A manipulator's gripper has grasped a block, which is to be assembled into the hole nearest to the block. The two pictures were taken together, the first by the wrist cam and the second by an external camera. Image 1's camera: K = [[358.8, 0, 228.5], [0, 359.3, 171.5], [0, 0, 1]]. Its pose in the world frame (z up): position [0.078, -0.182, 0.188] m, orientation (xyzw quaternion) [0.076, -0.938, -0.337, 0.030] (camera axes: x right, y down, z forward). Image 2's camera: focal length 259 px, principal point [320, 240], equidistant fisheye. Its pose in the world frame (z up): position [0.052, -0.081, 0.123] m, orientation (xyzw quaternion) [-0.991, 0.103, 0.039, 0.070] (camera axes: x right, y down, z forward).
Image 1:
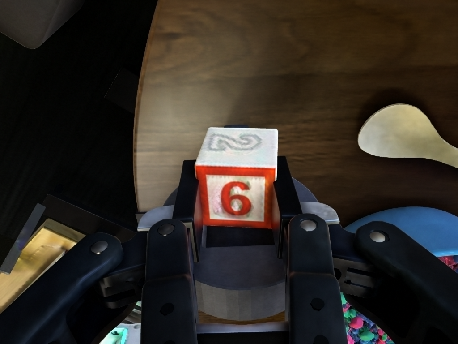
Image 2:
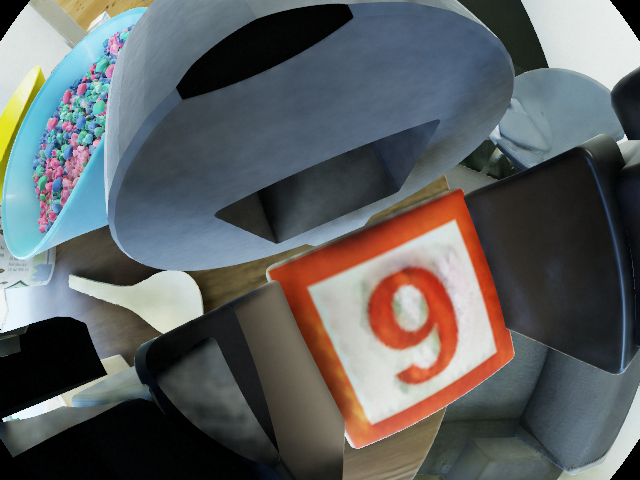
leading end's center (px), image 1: [240, 204]
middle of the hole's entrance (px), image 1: [240, 215]
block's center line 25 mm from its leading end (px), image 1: [239, 154]
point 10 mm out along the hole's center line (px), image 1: [240, 199]
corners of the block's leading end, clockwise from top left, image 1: [212, 182], [275, 185], [274, 230], [200, 226]
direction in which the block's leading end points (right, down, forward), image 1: [0.03, 0.83, 0.56]
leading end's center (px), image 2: [352, 234]
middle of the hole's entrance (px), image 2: [335, 198]
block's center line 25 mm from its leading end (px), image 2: [401, 355]
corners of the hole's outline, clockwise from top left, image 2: [208, 214], [442, 117], [398, 192], [277, 244]
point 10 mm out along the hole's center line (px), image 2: [357, 247]
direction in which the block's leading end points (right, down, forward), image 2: [-0.39, -0.92, 0.06]
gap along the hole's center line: 7.5 mm
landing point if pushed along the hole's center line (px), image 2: [335, 197]
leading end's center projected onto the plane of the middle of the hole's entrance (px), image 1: [240, 216]

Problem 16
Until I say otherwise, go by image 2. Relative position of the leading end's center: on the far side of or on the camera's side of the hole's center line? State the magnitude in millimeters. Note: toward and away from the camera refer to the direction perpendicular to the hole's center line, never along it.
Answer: camera's side, 0.4 mm

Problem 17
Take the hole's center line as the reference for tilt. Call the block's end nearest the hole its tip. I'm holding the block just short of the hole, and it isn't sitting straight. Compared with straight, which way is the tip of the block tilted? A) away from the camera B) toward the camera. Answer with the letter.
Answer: B

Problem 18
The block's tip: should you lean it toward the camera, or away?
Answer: away

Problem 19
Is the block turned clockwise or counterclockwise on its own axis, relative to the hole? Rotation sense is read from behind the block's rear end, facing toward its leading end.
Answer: clockwise

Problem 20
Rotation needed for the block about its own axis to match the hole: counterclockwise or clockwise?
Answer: counterclockwise

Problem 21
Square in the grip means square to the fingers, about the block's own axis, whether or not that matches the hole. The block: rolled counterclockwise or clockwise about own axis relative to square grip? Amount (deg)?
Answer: clockwise, 8°

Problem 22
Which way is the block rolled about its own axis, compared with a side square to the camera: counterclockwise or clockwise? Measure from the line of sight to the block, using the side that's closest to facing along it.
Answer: clockwise

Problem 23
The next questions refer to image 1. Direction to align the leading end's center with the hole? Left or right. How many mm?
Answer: 0.0 mm

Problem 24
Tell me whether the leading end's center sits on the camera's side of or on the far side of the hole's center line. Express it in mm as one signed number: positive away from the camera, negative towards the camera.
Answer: -0.4
